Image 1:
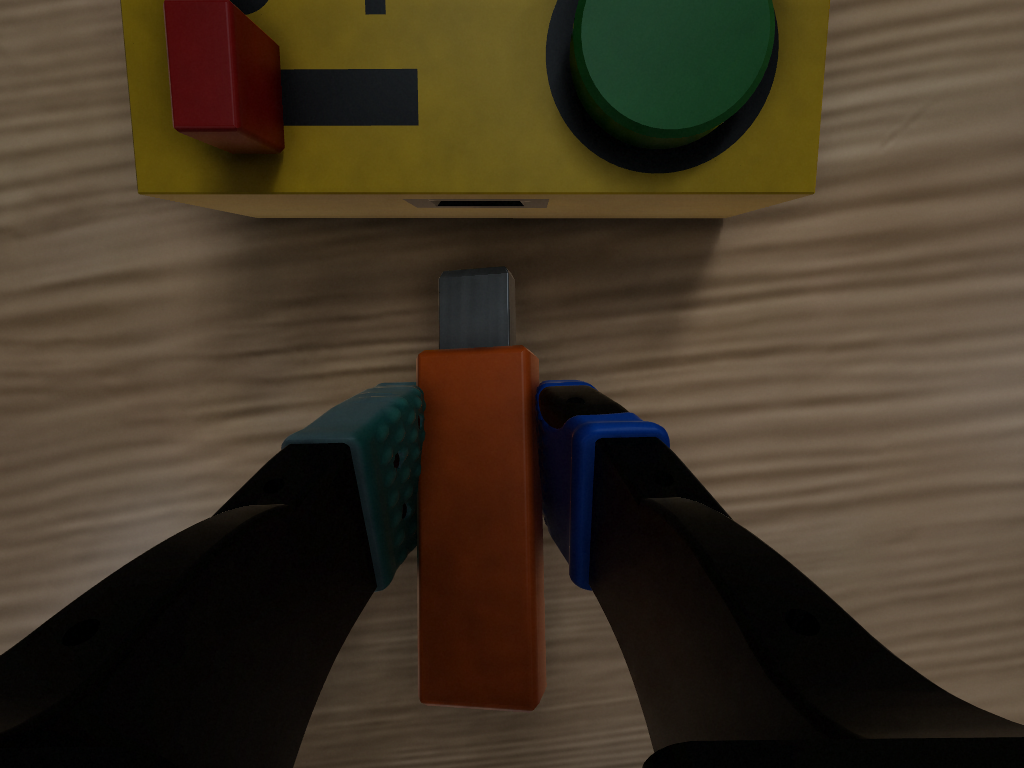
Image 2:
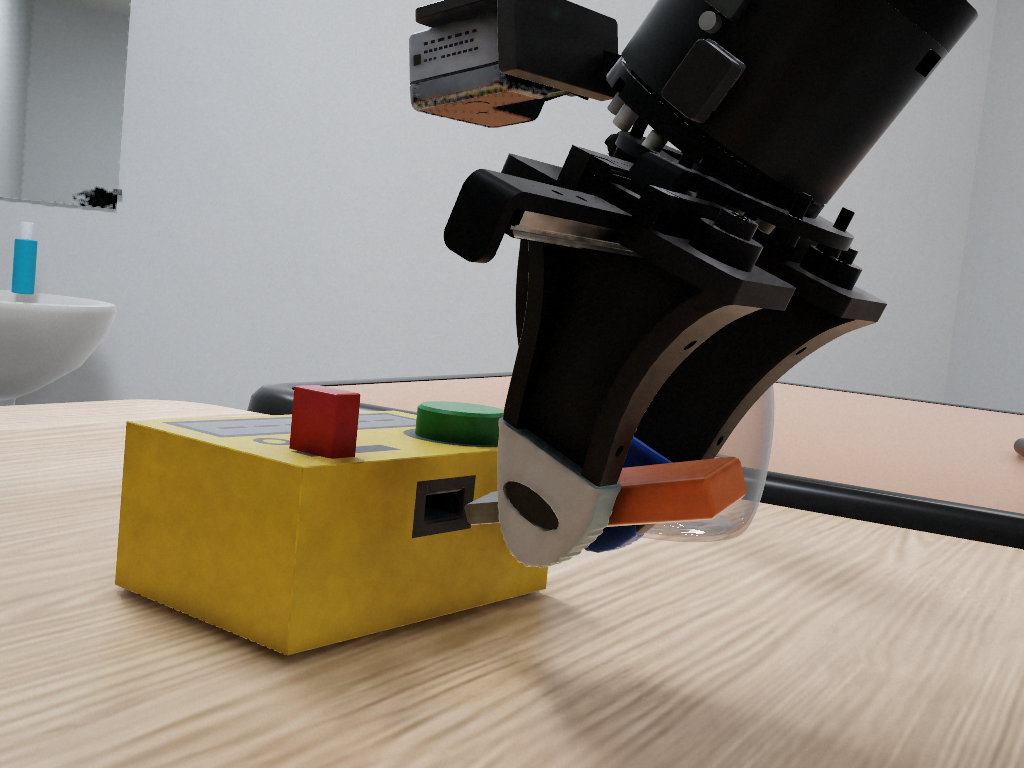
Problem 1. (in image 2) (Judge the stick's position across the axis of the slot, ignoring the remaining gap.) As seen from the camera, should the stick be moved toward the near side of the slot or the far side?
far
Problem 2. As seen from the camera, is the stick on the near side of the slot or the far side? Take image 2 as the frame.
near
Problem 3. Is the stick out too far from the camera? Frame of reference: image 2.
No
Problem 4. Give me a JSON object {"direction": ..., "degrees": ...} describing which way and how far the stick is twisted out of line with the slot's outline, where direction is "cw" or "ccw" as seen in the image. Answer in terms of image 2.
{"direction": "ccw", "degrees": 11}
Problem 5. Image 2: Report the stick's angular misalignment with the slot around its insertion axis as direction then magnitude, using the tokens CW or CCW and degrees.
CCW 11
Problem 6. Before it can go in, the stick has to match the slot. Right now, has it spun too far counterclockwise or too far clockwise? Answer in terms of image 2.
counterclockwise
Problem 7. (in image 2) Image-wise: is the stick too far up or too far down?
Too far up
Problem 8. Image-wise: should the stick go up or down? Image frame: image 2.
Down
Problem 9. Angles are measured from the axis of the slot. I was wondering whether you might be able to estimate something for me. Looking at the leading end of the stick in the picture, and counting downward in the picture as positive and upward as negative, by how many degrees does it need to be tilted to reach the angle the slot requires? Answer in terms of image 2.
-15°
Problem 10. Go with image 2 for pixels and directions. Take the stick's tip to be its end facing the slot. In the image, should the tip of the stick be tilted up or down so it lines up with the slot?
up
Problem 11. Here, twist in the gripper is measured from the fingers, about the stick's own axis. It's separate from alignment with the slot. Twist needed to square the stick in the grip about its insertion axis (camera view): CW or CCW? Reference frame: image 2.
CW
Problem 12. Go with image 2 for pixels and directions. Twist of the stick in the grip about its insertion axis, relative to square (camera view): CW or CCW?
CCW
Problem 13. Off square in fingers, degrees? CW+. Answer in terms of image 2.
-11°
